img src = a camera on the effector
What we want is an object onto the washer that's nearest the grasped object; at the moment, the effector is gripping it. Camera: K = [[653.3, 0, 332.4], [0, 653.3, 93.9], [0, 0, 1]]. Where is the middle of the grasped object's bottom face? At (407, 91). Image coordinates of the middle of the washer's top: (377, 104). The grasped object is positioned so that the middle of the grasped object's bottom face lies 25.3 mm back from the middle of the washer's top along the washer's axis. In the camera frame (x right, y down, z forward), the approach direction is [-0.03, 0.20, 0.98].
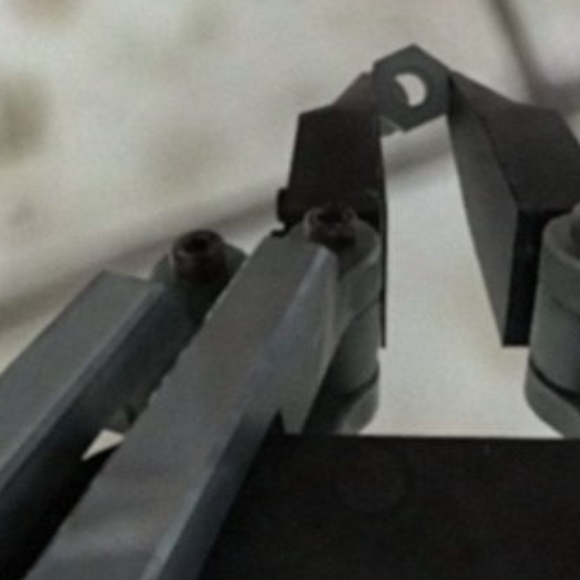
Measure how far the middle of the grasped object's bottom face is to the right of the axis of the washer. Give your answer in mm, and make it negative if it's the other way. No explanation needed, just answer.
3.5
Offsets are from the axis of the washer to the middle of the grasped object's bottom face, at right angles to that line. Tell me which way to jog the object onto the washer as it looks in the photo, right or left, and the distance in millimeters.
Left, 3.5 millimeters
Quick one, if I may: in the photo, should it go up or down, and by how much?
Up, 2.1 mm
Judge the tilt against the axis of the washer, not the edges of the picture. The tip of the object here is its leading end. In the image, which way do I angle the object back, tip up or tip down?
Tip down
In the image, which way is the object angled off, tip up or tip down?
Tip up
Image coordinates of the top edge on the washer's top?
(376, 72)
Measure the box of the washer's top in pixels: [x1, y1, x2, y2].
[344, 72, 410, 137]
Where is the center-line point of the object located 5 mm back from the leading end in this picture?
(409, 88)
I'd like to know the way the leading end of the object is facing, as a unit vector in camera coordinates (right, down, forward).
[0.03, 0.12, 0.99]
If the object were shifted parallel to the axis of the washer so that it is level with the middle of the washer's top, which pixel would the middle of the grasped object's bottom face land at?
(391, 113)
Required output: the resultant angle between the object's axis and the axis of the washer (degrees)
6
